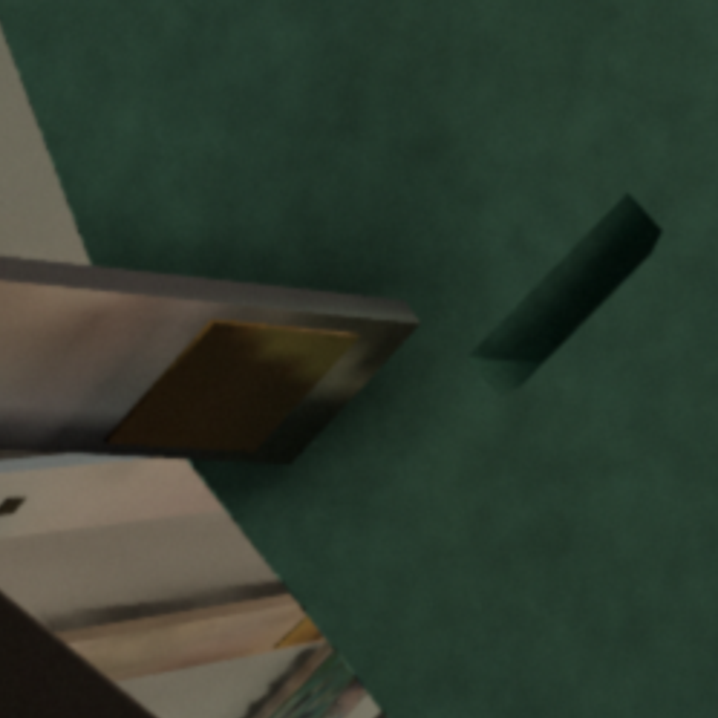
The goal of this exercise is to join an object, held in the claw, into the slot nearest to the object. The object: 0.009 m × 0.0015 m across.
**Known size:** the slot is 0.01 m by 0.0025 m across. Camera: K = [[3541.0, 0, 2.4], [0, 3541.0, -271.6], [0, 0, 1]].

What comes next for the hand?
Tilt the object's rear end 11° closer to the camera, pivoting on its leading end. Move the object 4 mm up in the image and 9 mm closer to the camera. Then push it straight in.
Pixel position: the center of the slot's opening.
x=565, y=298
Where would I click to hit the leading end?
x=347, y=383
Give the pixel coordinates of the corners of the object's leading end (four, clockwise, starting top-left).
x=404, y=300, x=421, y=323, x=290, y=464, x=275, y=441
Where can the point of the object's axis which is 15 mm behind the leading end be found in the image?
x=116, y=364
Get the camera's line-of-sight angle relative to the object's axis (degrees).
37°
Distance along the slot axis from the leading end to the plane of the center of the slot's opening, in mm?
2 mm
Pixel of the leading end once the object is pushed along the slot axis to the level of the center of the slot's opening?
x=365, y=384
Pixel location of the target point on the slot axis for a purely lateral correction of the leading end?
x=549, y=296
